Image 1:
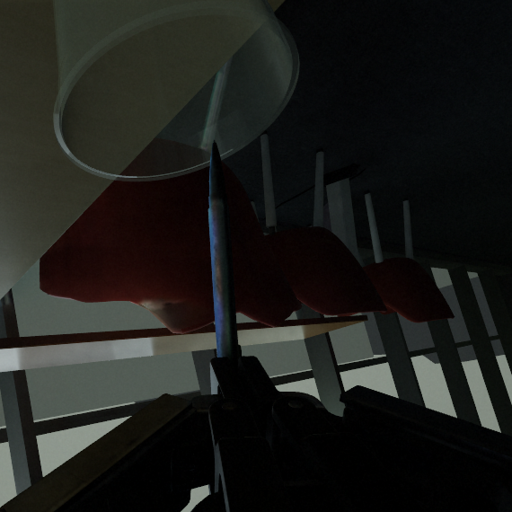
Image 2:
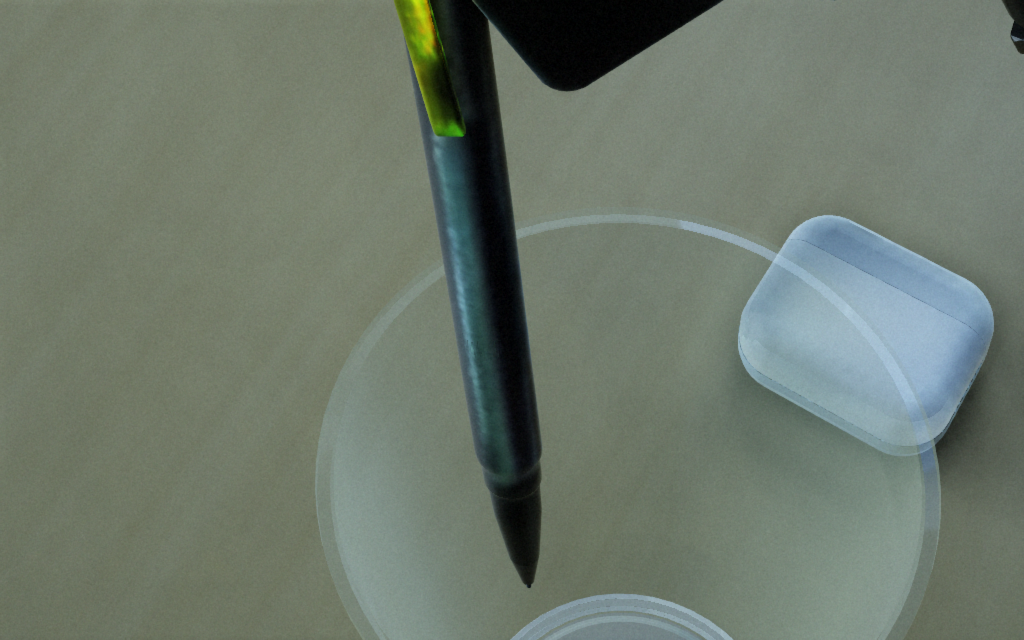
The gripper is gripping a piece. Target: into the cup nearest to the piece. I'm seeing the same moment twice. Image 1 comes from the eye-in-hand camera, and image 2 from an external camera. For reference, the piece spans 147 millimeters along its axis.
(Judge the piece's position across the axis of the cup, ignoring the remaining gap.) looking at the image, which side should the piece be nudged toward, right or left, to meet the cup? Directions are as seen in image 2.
right
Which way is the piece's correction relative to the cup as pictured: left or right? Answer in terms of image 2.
Right
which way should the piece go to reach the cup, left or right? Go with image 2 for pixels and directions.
right
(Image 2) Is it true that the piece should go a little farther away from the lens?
Yes
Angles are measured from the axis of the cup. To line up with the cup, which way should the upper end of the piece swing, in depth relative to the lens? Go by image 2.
Toward the lens
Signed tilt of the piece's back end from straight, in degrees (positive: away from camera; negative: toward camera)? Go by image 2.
+9°
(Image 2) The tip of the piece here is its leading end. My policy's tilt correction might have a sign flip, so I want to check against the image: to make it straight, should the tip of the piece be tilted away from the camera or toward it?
The tip should be tilted away from the camera.
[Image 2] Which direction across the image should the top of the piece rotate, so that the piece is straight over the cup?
Right
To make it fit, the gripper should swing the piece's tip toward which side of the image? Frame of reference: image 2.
Left
